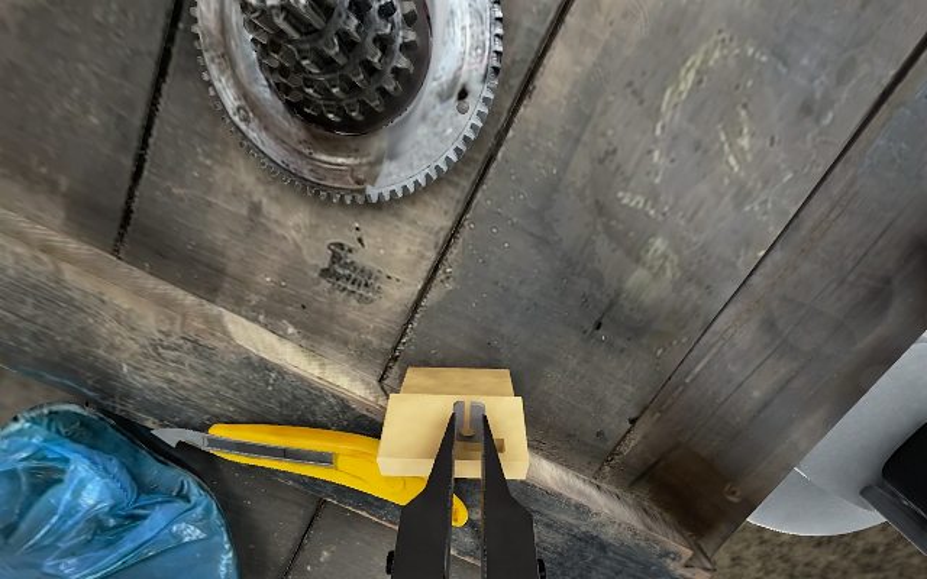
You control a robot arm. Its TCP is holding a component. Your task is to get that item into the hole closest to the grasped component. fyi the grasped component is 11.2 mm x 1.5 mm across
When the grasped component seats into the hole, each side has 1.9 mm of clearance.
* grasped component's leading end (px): (468, 440)
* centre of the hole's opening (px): (484, 444)
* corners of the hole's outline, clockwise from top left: (463, 437), (504, 438), (505, 452), (463, 451)
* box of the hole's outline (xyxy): [463, 437, 505, 452]
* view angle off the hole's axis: 27.7°
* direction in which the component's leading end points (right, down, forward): [0.00, 0.88, 0.48]
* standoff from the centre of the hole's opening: 1.2 mm
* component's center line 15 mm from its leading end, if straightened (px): (469, 418)
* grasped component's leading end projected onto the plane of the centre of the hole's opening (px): (468, 442)

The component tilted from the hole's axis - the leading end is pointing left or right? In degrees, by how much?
right, 1.5°

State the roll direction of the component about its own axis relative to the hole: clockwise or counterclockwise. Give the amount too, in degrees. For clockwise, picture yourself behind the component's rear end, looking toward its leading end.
clockwise, 3.6°

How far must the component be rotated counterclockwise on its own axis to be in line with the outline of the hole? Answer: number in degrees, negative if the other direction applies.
3.6

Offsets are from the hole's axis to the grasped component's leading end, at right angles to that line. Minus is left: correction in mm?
5.7 mm

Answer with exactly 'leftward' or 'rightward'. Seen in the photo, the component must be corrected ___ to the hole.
rightward

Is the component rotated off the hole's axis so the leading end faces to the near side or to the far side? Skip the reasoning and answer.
near side

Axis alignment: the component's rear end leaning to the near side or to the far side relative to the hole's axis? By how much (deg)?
far side, 10.5°
